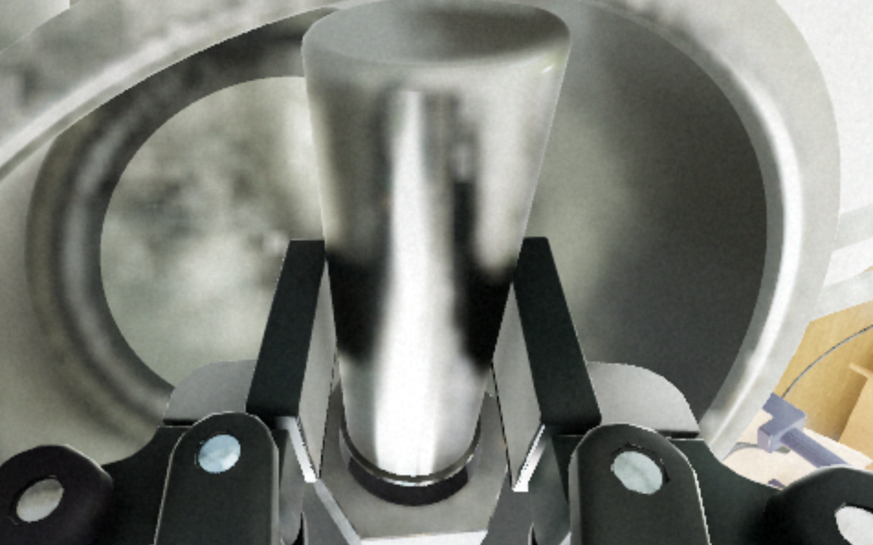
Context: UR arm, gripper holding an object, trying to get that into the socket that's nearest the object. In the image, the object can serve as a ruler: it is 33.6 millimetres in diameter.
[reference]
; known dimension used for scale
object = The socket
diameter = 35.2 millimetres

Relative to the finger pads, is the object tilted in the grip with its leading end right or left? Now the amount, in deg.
left, 1°
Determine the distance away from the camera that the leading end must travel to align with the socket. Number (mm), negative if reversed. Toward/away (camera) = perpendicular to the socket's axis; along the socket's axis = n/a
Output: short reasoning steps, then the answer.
Leading end at (409, 421), socket at (410, 434)
Gap along the axis ≈ 4.2 mm
Pushed straight in, it lands at (409, 429)
Its miss has a component of 5.5 px away from the camera
Scale that way ≈ 3.65 px/mm
Offset = 5.5 / 3.65 = 1.5 mm
So: -1.5
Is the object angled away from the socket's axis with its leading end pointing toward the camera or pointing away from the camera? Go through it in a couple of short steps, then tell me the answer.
Leading end at (409, 421)
50 mm back along its center line: (419, 252)
If it were straight, that would be at (419, 275)
The difference has a component of 23.7 px away from the camera
At about 4.37 px/mm, that's 23.7 / 4.37 = 5.4 mm
Its back end leans asin(5.4 / 50) = 6° that way, so its leading end points toward the camera
So: toward
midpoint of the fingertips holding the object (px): (414, 276)
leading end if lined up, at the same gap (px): (410, 427)
